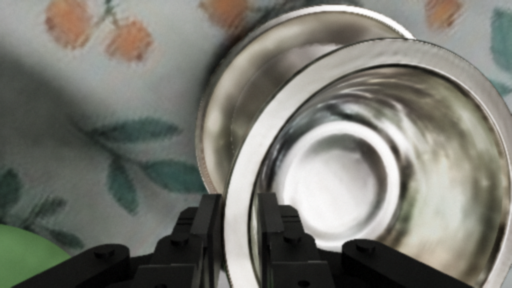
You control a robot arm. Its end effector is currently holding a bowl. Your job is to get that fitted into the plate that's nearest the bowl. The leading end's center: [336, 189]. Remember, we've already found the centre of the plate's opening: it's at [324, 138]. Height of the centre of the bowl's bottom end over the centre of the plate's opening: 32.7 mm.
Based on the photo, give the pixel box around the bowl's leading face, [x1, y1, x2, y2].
[267, 116, 399, 259]

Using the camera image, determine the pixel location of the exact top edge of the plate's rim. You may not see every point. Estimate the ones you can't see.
[332, 12]

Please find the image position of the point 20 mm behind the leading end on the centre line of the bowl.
[358, 199]

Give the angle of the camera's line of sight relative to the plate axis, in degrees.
27

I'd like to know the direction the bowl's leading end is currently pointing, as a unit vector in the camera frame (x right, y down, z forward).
[-0.29, -0.12, 0.95]

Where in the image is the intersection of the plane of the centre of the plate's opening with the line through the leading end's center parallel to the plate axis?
[317, 162]

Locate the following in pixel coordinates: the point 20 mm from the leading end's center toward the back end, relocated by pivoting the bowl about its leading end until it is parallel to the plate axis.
[351, 210]

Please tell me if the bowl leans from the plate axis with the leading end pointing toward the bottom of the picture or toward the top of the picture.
down

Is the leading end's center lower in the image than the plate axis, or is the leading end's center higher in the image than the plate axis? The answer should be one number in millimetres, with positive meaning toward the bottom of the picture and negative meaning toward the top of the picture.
+14

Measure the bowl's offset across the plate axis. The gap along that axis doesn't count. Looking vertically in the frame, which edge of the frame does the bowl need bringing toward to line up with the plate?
The top edge

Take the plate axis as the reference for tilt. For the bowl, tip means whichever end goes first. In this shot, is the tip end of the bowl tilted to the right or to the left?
It's tilted to the left.

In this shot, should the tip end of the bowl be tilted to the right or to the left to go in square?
It should be tilted to the right.
